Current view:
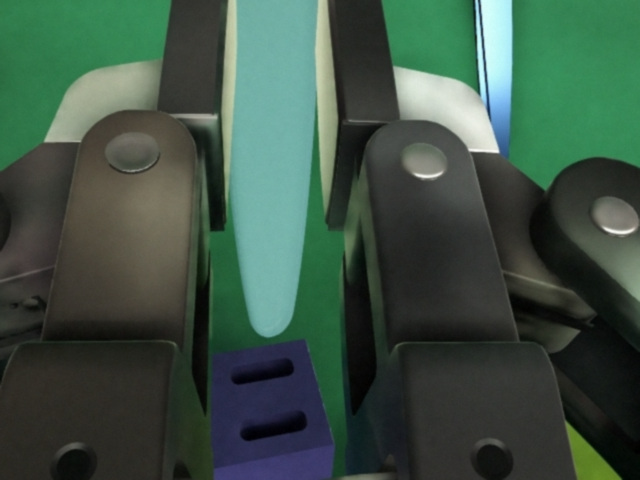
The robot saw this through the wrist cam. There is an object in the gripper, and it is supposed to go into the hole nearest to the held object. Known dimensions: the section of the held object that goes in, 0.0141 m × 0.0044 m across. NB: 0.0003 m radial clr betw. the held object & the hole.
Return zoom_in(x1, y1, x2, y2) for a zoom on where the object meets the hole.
zoom_in(110, 110, 450, 450)
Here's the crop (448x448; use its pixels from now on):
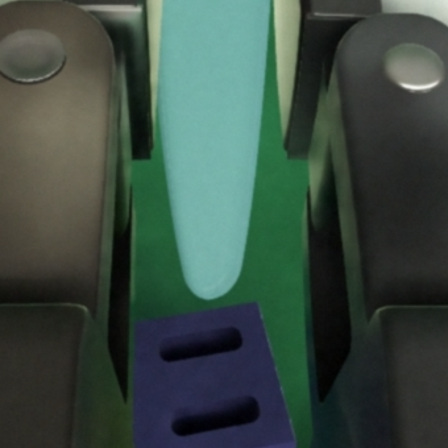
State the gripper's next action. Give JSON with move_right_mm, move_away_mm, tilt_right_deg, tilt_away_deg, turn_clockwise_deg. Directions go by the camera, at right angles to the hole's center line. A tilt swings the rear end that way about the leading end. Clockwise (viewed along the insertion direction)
{"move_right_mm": -2.3, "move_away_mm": -0.2, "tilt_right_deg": -1, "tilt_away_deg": -11, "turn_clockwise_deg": 14}
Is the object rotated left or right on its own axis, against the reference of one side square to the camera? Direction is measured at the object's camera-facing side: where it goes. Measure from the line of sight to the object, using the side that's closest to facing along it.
right
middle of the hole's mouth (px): (200, 344)
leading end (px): (212, 295)
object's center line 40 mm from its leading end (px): (211, 78)
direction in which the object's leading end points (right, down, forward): [-0.04, 0.84, 0.55]
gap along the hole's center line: 13 mm
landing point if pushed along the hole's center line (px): (213, 342)
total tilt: 11°
